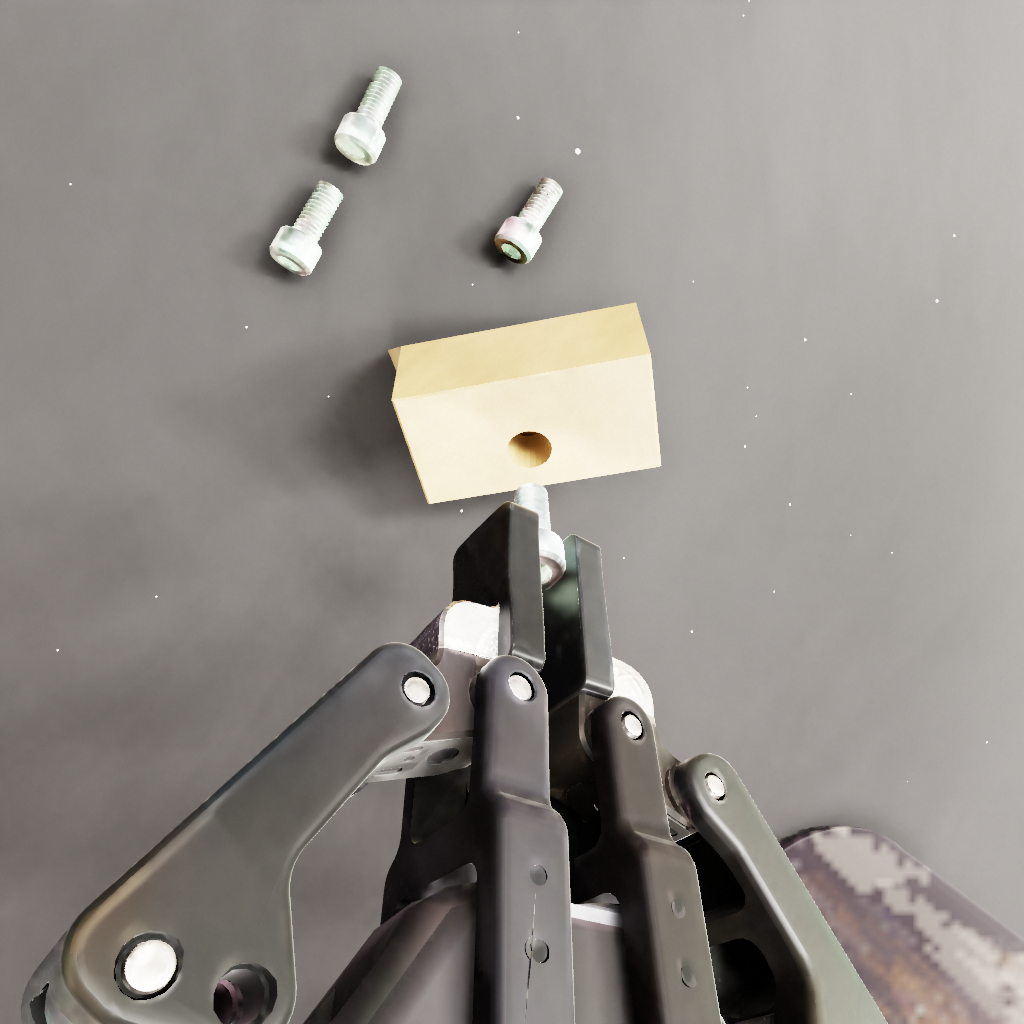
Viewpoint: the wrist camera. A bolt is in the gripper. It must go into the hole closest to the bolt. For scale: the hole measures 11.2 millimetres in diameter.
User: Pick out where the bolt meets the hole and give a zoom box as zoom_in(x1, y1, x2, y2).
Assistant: zoom_in(460, 340, 640, 520)
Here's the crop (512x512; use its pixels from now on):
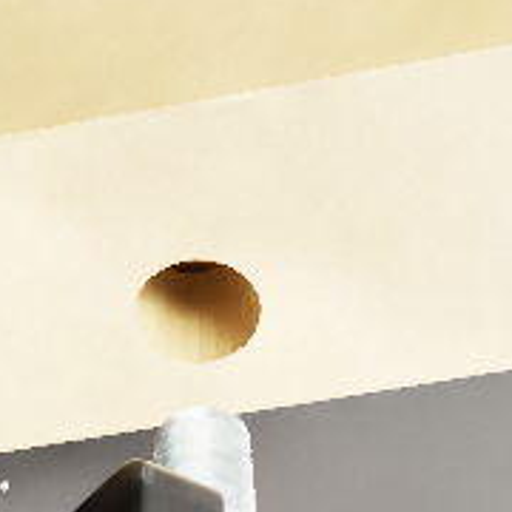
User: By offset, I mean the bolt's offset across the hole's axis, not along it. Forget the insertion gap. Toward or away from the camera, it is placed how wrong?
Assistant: Too much toward the camera
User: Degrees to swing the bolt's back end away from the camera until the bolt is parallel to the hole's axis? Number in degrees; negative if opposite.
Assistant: -1.6
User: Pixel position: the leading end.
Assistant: [201, 443]
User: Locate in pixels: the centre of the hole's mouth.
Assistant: [197, 312]
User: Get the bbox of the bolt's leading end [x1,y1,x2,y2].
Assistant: [154, 406, 249, 478]
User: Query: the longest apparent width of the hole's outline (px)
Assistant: 129
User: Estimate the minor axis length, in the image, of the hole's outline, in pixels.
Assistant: 103
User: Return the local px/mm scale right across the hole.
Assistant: 11.4
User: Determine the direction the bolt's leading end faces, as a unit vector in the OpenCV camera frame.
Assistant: [-0.03, -0.68, 0.74]
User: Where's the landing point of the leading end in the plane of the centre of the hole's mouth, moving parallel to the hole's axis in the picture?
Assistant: [193, 280]
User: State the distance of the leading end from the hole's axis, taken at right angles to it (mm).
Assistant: 3.5
